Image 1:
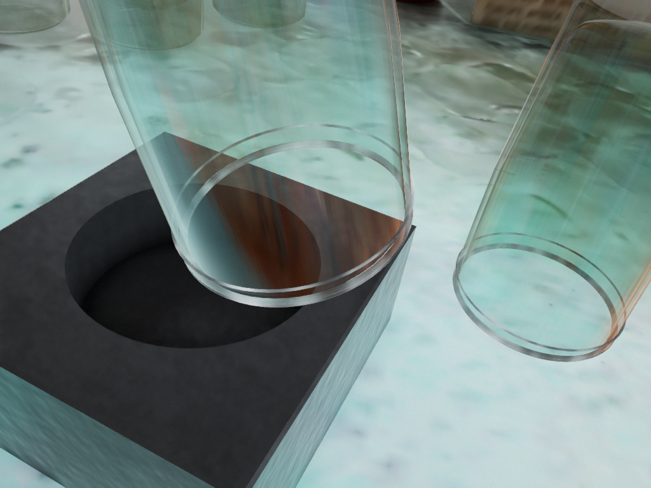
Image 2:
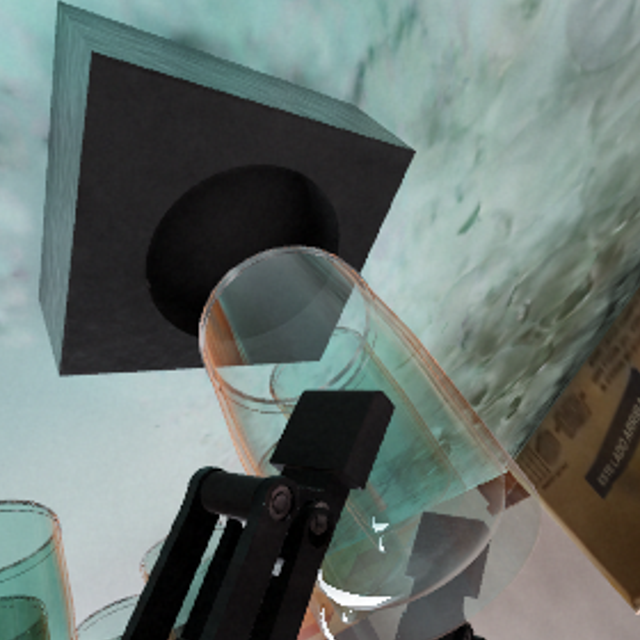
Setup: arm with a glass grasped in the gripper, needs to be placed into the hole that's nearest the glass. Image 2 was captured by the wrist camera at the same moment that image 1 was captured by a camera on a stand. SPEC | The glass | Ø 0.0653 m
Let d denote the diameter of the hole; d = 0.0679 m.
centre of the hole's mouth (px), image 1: (198, 252)
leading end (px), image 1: (295, 215)
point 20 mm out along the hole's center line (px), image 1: (197, 192)
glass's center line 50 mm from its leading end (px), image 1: (253, 46)
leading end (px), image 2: (289, 330)
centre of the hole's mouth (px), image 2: (251, 263)
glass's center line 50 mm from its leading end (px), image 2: (337, 407)
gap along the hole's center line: 11 mm
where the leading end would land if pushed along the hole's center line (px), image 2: (277, 311)
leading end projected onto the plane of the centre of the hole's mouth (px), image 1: (292, 246)
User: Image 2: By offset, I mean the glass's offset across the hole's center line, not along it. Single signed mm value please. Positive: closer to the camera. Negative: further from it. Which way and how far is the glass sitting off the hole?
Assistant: -26
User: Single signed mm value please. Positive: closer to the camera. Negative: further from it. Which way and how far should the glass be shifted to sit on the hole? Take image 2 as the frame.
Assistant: 26
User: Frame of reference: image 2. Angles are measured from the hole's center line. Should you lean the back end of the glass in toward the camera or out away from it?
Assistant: away
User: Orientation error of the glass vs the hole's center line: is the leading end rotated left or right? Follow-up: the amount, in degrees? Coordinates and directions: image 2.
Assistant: right, 1°
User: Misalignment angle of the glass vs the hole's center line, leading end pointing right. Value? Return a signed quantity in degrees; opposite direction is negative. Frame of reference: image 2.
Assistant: 1
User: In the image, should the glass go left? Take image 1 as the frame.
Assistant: Yes
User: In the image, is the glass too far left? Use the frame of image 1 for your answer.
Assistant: No
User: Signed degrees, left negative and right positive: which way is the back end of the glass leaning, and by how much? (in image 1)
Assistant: -16°
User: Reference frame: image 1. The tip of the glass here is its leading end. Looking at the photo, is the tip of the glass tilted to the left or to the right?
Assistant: To the right.
